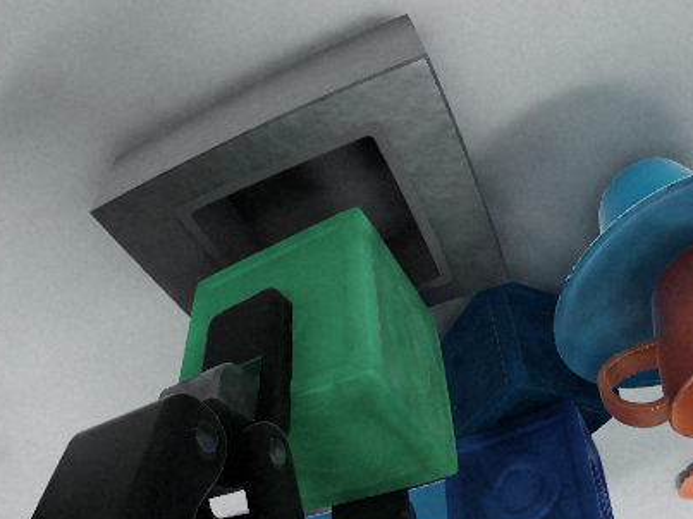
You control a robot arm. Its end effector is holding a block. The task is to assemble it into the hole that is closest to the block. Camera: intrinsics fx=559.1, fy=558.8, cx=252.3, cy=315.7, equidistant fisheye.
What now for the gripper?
Roll the block 4° clockwise, as seen from its back end. Move the block 13.9 mm nearer to the camera. Then slide it straight in.
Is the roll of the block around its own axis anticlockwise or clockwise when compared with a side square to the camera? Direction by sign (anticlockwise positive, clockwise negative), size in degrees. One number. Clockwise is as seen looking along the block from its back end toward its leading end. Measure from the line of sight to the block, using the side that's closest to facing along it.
29
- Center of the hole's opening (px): (321, 245)
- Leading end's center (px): (320, 300)
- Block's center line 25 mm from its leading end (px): (322, 367)
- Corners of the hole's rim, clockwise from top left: (187, 213), (372, 133), (441, 277), (282, 328)
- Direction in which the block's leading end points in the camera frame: [0.06, -0.74, 0.66]
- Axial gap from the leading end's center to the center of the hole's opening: 9.2 mm
